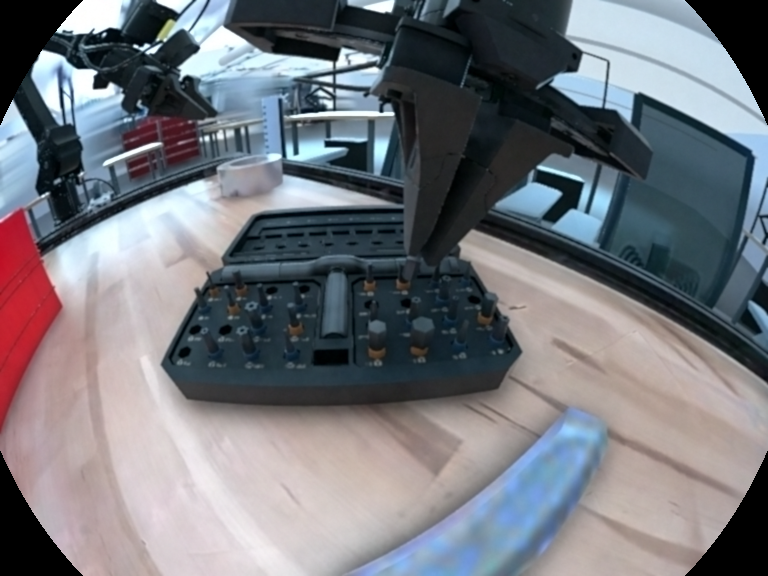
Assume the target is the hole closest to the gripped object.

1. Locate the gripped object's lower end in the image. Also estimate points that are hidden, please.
(408,278)

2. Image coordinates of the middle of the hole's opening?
(407,303)

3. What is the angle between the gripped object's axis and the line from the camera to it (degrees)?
72

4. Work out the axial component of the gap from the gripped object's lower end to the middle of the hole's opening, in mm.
13.7

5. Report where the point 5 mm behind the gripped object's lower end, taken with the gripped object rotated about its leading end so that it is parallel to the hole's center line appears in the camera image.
(409,269)

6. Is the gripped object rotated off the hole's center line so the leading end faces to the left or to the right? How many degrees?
11° left

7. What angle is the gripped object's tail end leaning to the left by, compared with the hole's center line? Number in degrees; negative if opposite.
-11

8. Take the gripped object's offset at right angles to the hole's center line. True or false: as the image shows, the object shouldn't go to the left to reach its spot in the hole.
True

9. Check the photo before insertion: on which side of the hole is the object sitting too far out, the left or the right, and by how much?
The left, 0.8 mm

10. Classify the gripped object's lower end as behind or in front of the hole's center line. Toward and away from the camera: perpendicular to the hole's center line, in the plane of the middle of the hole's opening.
behind

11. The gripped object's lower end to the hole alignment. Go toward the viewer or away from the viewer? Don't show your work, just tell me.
toward

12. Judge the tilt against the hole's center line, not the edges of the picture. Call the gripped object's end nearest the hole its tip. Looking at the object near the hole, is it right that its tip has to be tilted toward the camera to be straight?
No

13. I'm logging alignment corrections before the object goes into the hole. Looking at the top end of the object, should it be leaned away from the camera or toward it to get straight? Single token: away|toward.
toward
